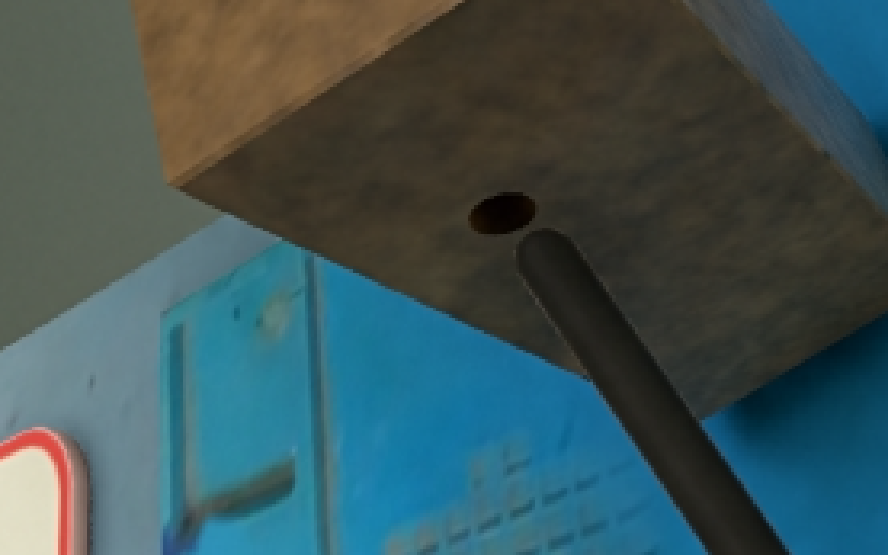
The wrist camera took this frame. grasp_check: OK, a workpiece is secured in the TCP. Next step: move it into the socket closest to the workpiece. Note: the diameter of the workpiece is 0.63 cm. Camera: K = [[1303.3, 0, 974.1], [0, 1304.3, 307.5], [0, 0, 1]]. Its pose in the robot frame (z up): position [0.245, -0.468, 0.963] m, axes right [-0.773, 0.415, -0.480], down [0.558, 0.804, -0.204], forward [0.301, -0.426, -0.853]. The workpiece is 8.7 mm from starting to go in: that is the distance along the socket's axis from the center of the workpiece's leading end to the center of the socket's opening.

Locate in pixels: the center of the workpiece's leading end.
[531, 234]
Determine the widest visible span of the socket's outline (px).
70
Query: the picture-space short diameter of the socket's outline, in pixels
40
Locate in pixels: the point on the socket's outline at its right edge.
[536, 205]
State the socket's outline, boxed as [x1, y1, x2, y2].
[468, 193, 537, 235]
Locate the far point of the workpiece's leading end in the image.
[533, 246]
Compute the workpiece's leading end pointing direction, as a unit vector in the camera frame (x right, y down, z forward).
[-0.60, -0.78, 0.21]
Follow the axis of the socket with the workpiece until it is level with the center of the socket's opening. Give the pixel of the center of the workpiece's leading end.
[508, 169]
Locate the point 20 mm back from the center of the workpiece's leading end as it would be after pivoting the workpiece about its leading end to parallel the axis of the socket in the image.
[588, 399]
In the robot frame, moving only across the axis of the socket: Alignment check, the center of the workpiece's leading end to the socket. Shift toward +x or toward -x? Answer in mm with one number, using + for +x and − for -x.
+6.1
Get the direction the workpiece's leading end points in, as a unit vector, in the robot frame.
[0.09, -0.96, 0.26]
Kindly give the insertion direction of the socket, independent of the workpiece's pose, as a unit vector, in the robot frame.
[0.00, -1.00, 0.00]
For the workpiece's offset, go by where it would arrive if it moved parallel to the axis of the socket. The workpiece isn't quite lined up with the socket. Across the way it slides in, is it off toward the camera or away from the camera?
toward
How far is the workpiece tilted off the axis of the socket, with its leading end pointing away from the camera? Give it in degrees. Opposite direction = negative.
-9
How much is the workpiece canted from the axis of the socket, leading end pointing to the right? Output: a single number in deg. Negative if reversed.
-14
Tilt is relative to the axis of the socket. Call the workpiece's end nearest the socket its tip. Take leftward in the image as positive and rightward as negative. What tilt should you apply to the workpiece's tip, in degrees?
-14°
